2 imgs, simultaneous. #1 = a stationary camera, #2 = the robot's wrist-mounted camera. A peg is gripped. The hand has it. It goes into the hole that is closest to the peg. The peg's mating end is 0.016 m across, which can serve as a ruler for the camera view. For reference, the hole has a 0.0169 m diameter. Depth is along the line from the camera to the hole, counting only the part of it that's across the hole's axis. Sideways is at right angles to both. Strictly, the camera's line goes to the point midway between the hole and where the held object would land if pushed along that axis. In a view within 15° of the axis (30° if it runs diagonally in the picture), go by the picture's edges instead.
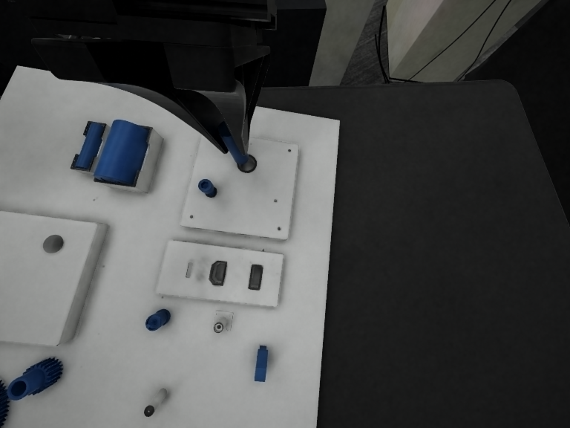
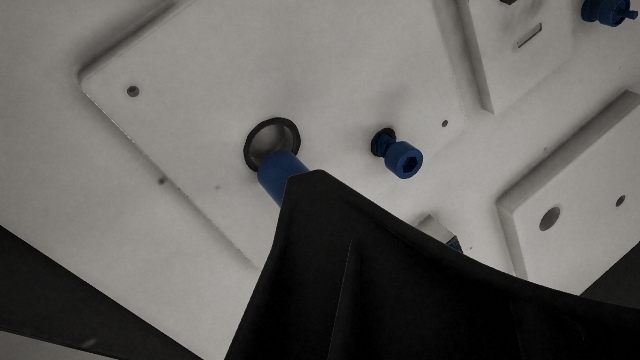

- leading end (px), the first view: (241, 157)
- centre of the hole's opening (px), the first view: (246, 163)
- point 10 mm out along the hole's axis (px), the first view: (245, 159)
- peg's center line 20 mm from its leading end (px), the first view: (236, 148)
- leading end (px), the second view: (277, 169)
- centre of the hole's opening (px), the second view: (272, 146)
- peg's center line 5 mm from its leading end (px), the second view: (283, 176)
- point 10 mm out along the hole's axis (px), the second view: (284, 159)
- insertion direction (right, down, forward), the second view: [-0.47, -0.47, 0.74]
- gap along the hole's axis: 4.1 mm
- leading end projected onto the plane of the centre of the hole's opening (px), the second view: (272, 164)
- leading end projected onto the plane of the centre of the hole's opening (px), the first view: (242, 159)
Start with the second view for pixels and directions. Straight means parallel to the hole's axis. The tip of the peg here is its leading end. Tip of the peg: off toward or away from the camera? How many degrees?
Toward, 4°
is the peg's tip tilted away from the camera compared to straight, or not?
no
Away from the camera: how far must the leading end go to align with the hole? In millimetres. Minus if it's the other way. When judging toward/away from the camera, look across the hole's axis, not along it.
-5.5
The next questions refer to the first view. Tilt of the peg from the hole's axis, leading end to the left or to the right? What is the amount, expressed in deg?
right, 4°
